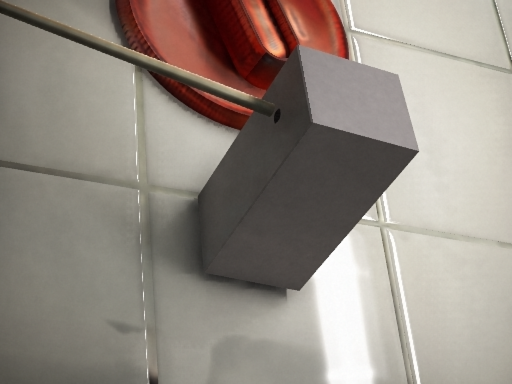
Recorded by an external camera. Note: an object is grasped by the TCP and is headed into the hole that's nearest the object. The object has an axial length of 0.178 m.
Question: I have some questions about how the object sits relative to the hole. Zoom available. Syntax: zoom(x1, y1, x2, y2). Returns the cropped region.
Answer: zoom(170, 60, 300, 190)
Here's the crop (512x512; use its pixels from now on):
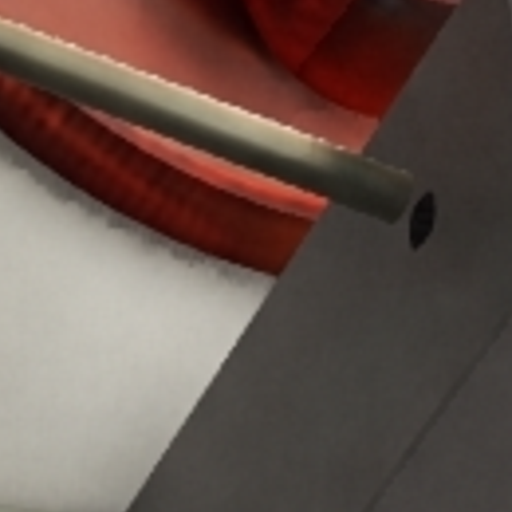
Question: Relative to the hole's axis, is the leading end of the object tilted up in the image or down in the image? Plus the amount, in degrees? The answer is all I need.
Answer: Down, 5.5 degrees
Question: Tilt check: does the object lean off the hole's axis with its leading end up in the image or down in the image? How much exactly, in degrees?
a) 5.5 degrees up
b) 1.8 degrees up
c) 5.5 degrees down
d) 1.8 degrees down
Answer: c
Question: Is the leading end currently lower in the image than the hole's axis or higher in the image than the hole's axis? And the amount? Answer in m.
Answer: Higher, 0.0013 m
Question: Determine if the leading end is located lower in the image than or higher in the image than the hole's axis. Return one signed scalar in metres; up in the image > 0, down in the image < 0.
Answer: +0.0013
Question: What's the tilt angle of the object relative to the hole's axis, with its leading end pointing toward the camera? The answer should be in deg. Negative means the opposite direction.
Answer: +3.5
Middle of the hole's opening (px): (422, 220)
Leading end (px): (400, 199)
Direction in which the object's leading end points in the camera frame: [0.89, 0.31, 0.34]
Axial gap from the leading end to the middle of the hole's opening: 0.0035 m
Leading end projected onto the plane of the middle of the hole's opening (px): (436, 208)
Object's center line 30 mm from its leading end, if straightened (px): (88, 114)
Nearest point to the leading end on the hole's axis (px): (387, 210)
